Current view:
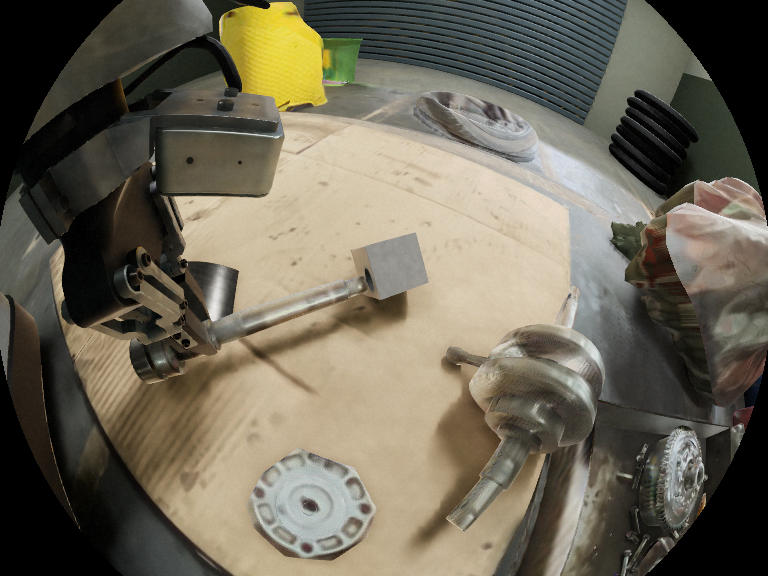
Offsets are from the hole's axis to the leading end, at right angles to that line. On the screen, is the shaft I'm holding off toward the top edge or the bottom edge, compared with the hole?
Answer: bottom
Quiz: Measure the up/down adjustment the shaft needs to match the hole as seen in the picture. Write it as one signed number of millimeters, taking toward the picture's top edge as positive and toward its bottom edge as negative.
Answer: +1.8 mm
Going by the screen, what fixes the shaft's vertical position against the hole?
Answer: Bring it higher
